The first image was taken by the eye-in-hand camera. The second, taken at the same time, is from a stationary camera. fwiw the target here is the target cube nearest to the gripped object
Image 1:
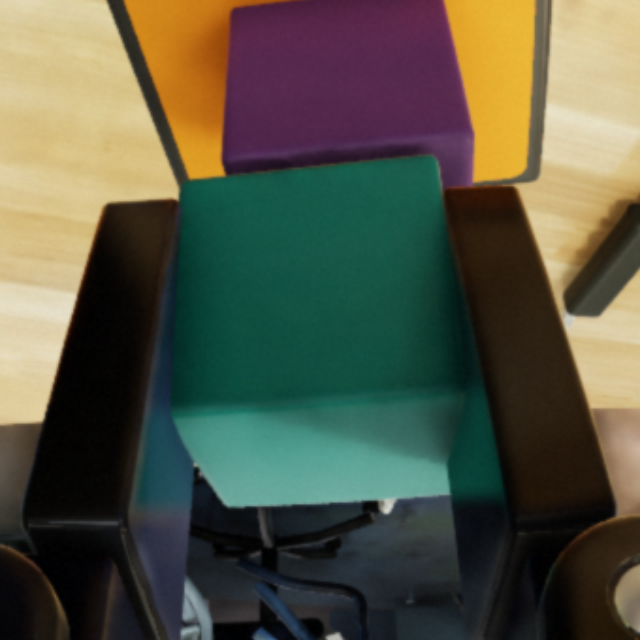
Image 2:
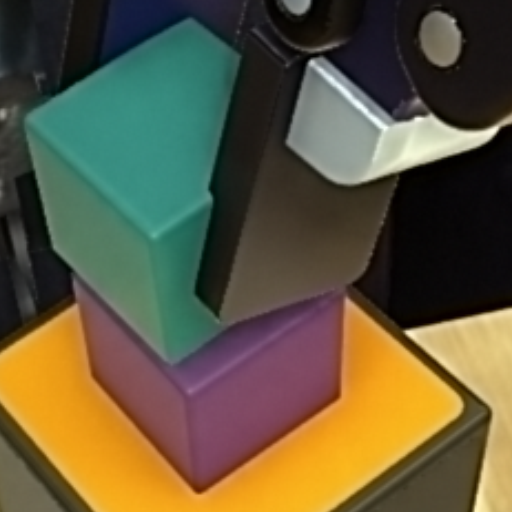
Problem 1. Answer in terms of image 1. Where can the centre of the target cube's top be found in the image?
[357, 227]
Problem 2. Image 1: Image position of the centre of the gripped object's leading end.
[322, 239]
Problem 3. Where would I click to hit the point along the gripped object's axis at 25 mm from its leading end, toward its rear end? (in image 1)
[326, 460]
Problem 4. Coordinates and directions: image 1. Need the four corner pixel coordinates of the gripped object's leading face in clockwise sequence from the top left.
[177, 176], [437, 148], [442, 291], [232, 309]
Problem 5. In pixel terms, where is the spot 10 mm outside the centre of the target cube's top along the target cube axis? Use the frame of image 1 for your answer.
[362, 305]
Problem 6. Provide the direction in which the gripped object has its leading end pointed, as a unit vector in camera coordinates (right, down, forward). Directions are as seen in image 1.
[0.03, -0.79, 0.61]
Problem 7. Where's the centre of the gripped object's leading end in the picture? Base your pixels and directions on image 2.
[187, 253]
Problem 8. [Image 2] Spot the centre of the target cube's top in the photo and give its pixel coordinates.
[205, 278]
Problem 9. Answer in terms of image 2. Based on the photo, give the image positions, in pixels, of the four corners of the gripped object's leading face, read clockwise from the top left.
[51, 248], [201, 149], [330, 258], [172, 369]
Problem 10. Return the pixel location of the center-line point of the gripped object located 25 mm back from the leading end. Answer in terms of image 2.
[170, 118]
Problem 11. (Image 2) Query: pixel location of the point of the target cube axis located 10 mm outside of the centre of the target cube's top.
[201, 228]
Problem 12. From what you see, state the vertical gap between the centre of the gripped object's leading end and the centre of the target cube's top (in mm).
1 mm
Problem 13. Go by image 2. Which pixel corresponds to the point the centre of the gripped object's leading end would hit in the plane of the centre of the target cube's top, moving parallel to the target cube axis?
[188, 259]
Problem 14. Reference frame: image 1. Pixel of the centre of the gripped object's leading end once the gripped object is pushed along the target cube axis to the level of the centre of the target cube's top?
[322, 229]
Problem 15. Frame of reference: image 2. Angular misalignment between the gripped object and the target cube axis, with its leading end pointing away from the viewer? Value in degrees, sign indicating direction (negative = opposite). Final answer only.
0
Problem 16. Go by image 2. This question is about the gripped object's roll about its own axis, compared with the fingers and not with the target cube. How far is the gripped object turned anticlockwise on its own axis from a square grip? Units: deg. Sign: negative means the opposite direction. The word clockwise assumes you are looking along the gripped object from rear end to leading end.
6
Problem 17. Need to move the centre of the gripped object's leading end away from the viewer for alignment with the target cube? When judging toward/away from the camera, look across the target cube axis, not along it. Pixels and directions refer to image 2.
no
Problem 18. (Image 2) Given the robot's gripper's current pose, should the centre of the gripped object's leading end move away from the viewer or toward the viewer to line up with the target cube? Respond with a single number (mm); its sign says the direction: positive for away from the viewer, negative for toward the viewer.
-3
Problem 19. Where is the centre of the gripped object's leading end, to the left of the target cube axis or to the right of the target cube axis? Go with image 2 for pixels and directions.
left
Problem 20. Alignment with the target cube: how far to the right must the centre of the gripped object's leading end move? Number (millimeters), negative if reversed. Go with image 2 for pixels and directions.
2
